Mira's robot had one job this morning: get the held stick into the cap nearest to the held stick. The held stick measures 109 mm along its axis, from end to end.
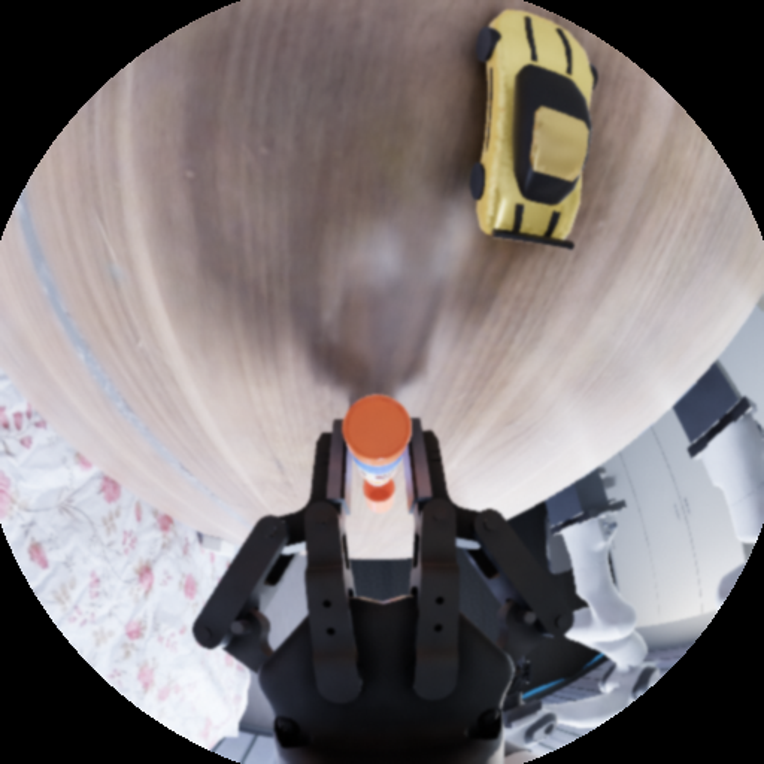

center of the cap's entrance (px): (378, 487)
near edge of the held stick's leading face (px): (378, 485)
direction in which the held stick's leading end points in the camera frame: [-0.01, 0.45, 0.90]

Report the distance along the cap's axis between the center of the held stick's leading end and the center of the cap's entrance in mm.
Can't tell exactly from this far: about 10 to 33 mm. A closer look would settle it.
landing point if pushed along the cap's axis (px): (378, 482)
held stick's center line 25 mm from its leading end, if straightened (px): (376, 456)

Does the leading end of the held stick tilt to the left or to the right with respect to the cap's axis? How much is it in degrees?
0.4° left

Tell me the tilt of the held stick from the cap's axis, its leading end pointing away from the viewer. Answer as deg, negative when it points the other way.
14.3

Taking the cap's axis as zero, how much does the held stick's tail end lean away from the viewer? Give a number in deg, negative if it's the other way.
-14.3

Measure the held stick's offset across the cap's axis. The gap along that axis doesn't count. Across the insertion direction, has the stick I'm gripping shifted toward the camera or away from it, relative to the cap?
It has shifted away from the camera.

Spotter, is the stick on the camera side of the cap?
No
